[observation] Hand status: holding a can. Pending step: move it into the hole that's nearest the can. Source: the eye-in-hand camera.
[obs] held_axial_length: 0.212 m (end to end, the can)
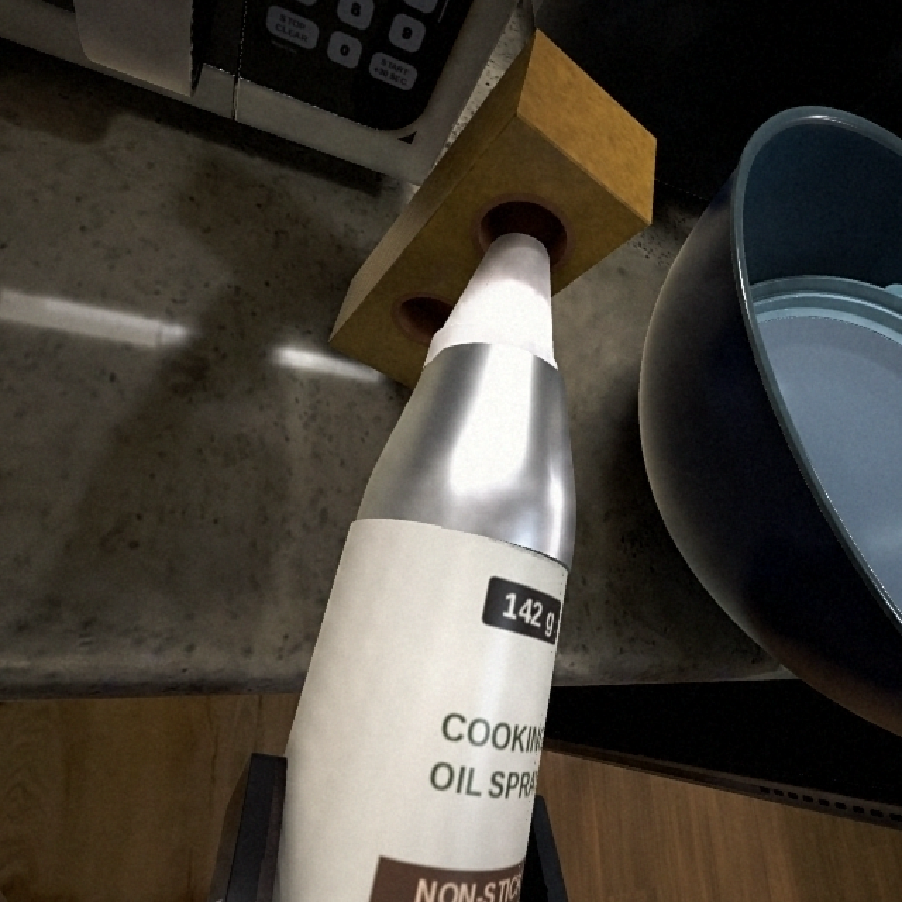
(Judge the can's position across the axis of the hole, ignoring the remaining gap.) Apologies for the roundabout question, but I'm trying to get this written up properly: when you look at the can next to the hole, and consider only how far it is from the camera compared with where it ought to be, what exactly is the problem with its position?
It's too close to the camera
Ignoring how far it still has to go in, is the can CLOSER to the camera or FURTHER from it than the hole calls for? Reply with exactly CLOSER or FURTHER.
CLOSER
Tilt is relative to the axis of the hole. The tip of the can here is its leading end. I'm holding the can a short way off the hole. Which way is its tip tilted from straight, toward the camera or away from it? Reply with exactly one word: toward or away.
toward
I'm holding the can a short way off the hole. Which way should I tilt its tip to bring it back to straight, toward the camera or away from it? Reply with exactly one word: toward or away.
away
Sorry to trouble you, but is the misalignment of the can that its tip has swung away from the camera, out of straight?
No
